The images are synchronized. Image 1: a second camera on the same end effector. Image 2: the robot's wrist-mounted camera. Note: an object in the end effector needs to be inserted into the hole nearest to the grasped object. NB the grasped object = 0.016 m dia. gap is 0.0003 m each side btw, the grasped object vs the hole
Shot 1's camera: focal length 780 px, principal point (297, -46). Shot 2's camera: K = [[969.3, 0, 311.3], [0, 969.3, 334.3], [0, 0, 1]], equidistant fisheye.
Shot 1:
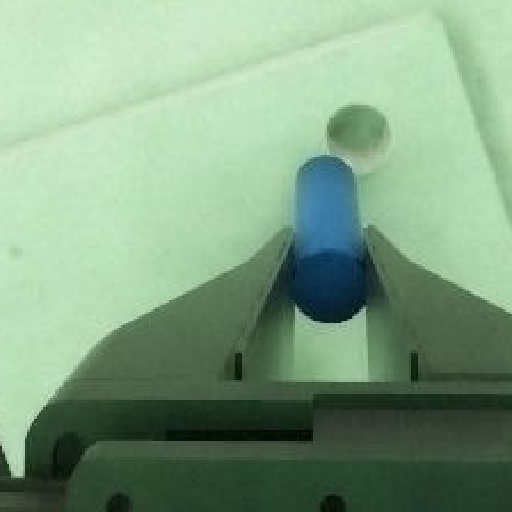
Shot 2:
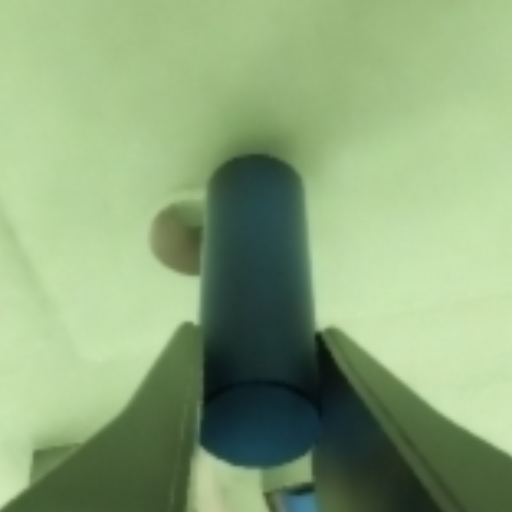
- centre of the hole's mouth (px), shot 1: (358, 135)
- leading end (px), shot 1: (325, 184)
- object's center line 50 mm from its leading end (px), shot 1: (330, 287)
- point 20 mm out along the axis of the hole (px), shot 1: (362, 160)
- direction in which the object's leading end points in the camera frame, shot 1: [0.02, -0.11, 0.99]
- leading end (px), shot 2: (255, 195)
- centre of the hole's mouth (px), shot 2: (198, 239)
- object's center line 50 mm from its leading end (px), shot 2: (258, 428)
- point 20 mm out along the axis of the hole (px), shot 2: (193, 322)
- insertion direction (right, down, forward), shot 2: [-0.05, -0.71, 0.70]
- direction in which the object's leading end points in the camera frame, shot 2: [-0.05, -0.67, 0.74]
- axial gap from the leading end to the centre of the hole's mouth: 2.7 mm
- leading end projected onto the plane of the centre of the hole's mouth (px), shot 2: (255, 185)
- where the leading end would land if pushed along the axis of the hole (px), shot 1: (325, 180)
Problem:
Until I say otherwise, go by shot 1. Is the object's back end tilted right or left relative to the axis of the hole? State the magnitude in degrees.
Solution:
right, 0.2 degrees
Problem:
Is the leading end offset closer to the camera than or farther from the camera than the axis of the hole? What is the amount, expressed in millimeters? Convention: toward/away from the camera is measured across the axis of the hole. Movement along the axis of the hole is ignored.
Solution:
farther, 11.3 mm
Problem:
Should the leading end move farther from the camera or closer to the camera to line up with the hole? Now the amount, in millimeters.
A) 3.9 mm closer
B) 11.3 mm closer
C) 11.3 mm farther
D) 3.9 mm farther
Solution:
B
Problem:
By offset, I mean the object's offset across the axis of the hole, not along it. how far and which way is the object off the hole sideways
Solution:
9.7 mm left
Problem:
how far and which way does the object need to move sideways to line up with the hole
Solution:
9.7 mm right
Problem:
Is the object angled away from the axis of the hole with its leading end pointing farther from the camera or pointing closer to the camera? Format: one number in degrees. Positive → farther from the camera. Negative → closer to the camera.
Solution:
-3.0
